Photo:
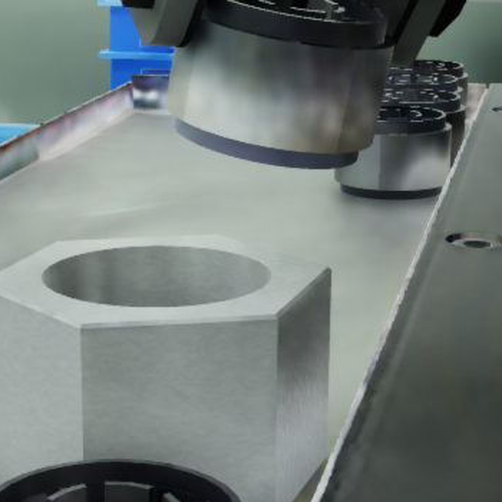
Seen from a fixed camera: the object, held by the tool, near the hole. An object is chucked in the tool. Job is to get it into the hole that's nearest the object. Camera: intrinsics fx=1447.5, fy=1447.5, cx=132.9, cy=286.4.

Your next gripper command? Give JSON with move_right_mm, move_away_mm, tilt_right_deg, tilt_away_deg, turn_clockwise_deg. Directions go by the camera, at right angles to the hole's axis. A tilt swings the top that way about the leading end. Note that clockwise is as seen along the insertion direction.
{"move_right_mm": -18.2, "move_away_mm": -16.5, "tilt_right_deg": -10, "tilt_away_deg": 4, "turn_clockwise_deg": 0}
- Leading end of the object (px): [265, 139]
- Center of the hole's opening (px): [156, 274]
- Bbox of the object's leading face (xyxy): [173, 112, 357, 169]
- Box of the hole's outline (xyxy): [41, 245, 270, 307]
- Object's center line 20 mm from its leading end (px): [288, 23]
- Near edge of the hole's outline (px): [151, 307]
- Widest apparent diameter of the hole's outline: 229 px
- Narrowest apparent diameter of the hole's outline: 62 px
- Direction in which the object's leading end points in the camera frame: [-0.16, 0.92, 0.35]
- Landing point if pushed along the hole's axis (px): [263, 249]
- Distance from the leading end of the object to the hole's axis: 24.5 mm
